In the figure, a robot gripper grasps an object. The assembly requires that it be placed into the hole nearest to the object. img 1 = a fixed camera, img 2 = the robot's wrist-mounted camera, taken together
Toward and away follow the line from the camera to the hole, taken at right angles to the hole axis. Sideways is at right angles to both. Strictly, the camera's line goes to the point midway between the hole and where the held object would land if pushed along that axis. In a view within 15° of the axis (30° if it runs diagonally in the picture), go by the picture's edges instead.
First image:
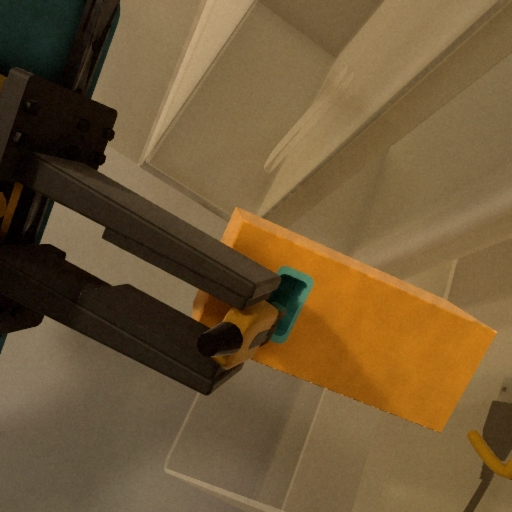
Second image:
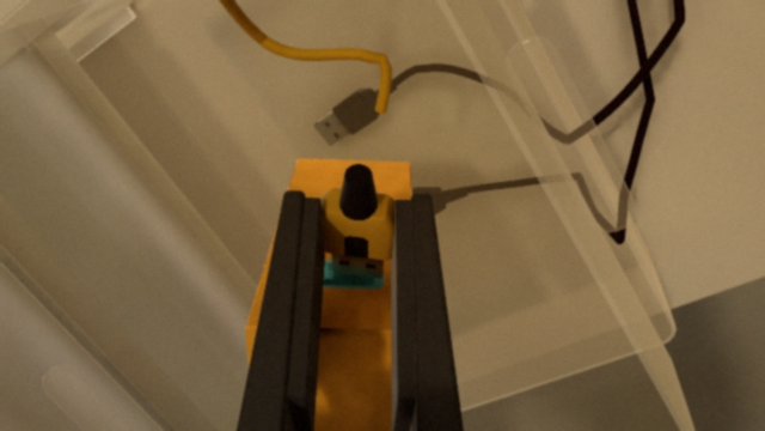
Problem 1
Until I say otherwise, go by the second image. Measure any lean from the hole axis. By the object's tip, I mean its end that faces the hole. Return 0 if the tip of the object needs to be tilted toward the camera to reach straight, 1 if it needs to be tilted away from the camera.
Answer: 0
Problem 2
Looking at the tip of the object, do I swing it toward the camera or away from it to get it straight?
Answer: Toward
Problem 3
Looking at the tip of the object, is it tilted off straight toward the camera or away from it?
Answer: Away
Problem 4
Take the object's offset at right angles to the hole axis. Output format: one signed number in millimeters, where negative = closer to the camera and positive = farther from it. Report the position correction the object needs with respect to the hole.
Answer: 1.9
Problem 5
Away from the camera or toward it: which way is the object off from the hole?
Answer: toward
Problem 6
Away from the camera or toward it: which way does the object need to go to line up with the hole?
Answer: away
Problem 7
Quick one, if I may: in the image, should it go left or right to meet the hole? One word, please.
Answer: left
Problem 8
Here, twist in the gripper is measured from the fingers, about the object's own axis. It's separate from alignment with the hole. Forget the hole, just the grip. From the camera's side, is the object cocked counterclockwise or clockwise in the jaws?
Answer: clockwise
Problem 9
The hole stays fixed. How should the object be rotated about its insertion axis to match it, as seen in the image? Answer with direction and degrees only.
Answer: counterclockwise 6 degrees
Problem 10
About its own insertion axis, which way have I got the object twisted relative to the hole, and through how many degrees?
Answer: Clockwise, through 6 degrees.
